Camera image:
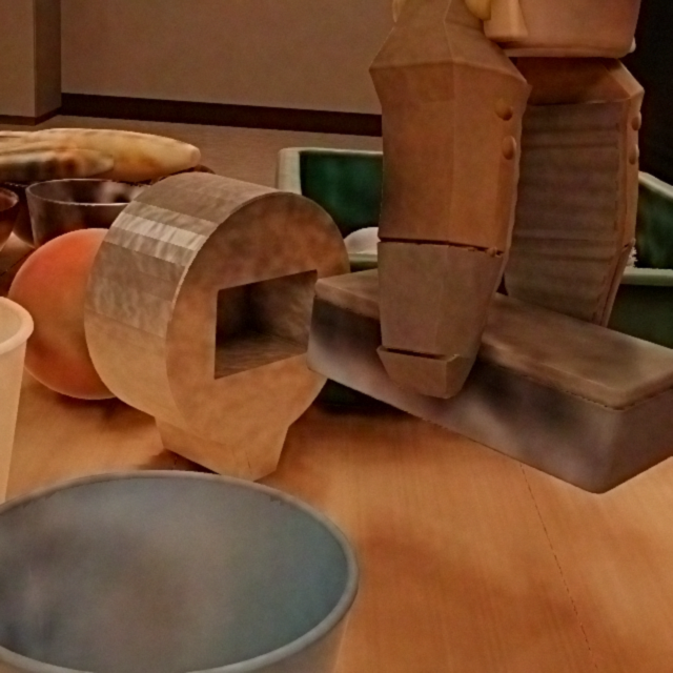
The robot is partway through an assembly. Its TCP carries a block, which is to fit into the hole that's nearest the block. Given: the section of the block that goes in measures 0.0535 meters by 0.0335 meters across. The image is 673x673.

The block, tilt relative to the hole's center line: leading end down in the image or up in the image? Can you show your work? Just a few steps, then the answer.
Leading end at (354, 312)
50 mm back along its center line: (462, 353)
If it were straight, that would be at (464, 346)
The difference has a component of 7.0 px down in the image
At about 2.88 px/mm, that's 7.0 / 2.88 = 2.4 mm
Its tail end leans asin(2.4 / 50) = 3° that way, so its leading end points up in the image
Final answer: up

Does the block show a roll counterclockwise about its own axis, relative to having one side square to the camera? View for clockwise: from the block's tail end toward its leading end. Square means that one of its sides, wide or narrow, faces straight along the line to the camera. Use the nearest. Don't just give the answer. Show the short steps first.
Across its leading end, its midline runs from (349, 353) to (360, 269)
Square to the camera, that would run from (338, 353) to (370, 270)
So it's rolled about 22° counterclockwise
Final answer: yes

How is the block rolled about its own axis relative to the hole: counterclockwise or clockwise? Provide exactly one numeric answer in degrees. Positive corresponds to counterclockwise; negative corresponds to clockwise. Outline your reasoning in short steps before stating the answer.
Across its leading end, its midline runs from (349, 353) to (360, 269)
Matched to the hole, that would run from (349, 353) to (359, 269)
So it's rolled about 1° clockwise
Final answer: -1

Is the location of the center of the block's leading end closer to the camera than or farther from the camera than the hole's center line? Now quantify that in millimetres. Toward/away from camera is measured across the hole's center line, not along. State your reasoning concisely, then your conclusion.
Leading end at (354, 312), hole at (267, 322)
Gap along the axis ≈ 34.3 mm
Pushed straight in, it lands at (288, 291)
Its miss has a component of 10.3 px farther from the camera
Scale that way ≈ 1.67 px/mm
Offset = 10.3 / 1.67 = 6.2 mm
Final answer: 6.2 mm farther
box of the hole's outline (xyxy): [213, 268, 317, 380]
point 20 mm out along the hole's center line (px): (305, 335)
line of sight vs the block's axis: 53°
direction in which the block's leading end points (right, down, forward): [-0.74, -0.30, 0.61]
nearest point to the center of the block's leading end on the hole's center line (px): (333, 344)
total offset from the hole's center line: 15.3 mm
